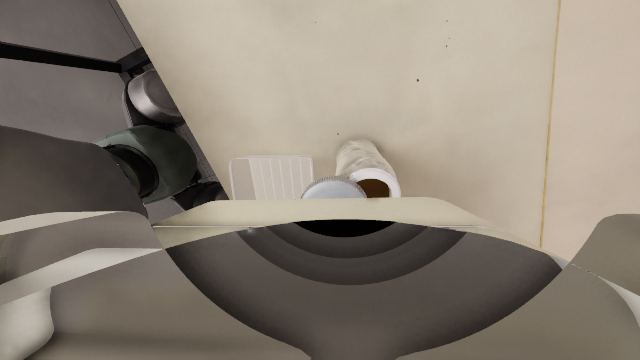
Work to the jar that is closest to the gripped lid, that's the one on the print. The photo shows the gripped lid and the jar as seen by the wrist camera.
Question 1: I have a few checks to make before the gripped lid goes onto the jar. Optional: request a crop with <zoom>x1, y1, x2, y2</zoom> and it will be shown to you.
<zoom>250, 80, 500, 330</zoom>
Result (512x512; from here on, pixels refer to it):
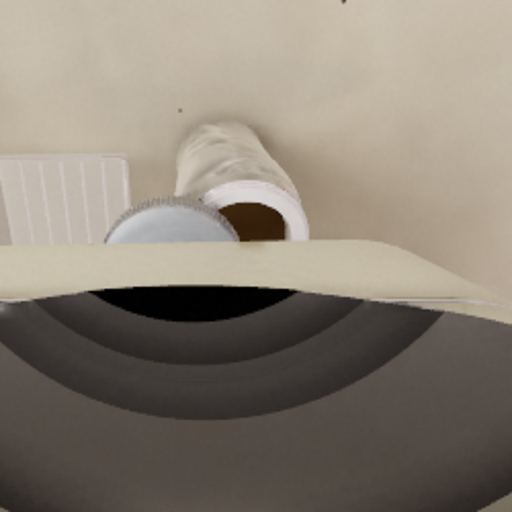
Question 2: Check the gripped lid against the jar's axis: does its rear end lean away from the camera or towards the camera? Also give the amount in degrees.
towards, 5 deg
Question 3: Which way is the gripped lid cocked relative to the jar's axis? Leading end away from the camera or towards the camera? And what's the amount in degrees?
away, 5 deg
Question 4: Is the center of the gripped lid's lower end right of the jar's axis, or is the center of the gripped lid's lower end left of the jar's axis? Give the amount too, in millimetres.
left, 26.2 mm
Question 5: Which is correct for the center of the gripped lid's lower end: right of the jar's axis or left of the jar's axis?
left
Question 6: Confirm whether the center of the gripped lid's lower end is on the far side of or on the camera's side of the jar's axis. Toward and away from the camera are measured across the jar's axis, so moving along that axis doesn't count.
far side
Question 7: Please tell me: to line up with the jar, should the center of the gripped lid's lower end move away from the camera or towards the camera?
towards
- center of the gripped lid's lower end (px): (171, 263)
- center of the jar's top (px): (244, 245)
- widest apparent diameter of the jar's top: 127 px
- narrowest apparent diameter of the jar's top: 108 px
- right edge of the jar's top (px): (309, 240)
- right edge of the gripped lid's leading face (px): (243, 256)
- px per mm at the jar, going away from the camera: 2.5
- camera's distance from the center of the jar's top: 14.3 cm
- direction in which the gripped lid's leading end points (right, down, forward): [0.10, -0.29, 0.95]
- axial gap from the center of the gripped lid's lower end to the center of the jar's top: 3.5 mm
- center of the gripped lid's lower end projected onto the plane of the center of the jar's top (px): (171, 258)
